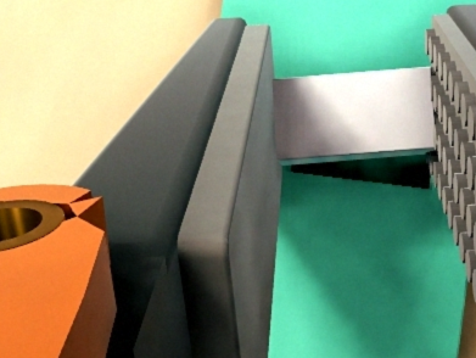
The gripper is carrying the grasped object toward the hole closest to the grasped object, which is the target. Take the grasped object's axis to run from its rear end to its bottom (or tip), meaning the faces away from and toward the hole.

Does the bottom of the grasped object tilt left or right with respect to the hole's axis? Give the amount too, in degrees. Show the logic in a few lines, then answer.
Bottom at (350, 123)
10 mm back along its center line: (352, 115)
If it were straight, that would be at (348, 112)
The difference has a component of 4.5 px right
At about 8.07 px/mm, that's 4.5 / 8.07 = 0.6 mm
Its rear end leans asin(0.6 / 10) = 3° that way, so its bottom points left
=> Left, 3 deg
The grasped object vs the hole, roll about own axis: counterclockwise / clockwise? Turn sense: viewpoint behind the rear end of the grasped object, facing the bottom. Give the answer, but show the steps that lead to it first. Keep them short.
Across its bottom, its midline runs from (276, 128) to (423, 117)
Matched to the hole, that would run from (277, 113) to (423, 132)
So it's rolled about 12° counterclockwise
=> Counterclockwise
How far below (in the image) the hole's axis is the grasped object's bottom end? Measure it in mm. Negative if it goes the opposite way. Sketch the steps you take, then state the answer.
Bottom at (350, 123), hole at (363, 142)
Gap along the axis ≈ 4.2 mm
Pushed straight in, it lands at (351, 126)
Its miss has a component of 15.3 px up in the image
Scale that way ≈ 7.12 px/mm
Offset = 15.3 / 7.12 = 2.1 mm
=> -2.1
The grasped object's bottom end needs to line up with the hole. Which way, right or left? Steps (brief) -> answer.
Bottom at (350, 123), hole at (363, 142)
Gap along the axis ≈ 4.2 mm
Pushed straight in, it lands at (351, 126)
Its miss has a component of 11.8 px left
Scale that way ≈ 7.12 px/mm
Offset = 11.8 / 7.12 = 1.7 mm
=> Right
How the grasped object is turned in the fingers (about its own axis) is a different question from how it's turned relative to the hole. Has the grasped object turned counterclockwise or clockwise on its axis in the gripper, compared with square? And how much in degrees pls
Counterclockwise, 1 deg
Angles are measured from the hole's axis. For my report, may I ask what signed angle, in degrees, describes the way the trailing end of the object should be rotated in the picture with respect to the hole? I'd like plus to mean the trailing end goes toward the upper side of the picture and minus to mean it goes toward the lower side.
+2°
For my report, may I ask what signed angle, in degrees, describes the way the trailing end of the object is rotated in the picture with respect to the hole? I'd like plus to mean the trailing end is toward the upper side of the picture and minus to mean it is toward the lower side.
-2°
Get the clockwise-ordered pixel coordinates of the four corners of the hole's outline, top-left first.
(294, 95), (441, 112), (431, 189), (285, 171)
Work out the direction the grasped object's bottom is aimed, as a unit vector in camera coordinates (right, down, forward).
[-0.02, -0.04, 1.00]
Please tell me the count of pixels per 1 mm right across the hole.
7.1
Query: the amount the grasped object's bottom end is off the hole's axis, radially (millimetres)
2.7 mm
